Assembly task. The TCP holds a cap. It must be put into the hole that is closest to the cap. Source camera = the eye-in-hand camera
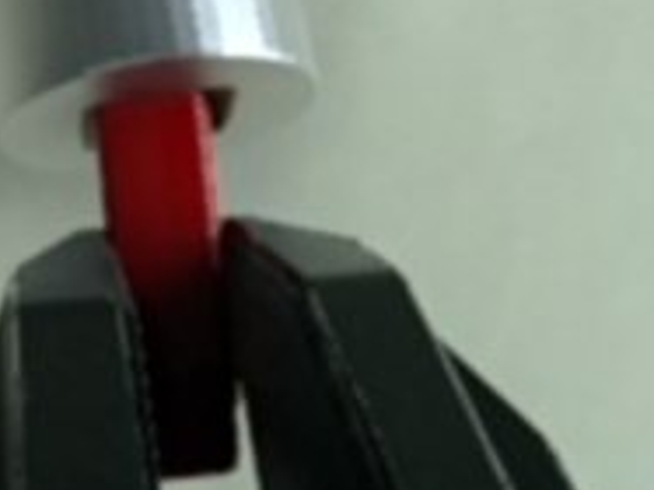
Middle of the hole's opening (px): (157, 120)
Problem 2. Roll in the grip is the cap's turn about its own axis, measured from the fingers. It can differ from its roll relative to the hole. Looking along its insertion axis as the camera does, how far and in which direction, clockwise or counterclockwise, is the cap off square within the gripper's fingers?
It's 9.6° counterclockwise off square in the fingers.
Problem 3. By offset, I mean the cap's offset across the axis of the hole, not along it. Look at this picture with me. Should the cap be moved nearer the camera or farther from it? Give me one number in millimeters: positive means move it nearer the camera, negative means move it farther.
-5.0 mm
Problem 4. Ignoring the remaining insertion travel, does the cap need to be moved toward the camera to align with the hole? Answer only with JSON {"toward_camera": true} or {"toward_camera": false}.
{"toward_camera": false}
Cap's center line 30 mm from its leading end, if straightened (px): (203, 421)
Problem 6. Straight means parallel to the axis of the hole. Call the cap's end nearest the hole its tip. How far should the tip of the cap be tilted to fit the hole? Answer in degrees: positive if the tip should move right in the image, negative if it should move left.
-3.6°
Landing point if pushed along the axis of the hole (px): (150, 104)
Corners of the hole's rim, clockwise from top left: (85, 105), (236, 84), (221, 133), (87, 152)
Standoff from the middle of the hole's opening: 1.0 mm
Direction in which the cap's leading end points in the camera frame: [-0.07, -0.96, 0.27]
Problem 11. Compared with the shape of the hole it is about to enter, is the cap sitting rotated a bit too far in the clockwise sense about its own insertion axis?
No
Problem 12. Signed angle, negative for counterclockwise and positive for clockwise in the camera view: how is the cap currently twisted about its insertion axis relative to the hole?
-8.1°
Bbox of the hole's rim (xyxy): [85, 84, 236, 152]
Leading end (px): (152, 114)
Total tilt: 3.6°
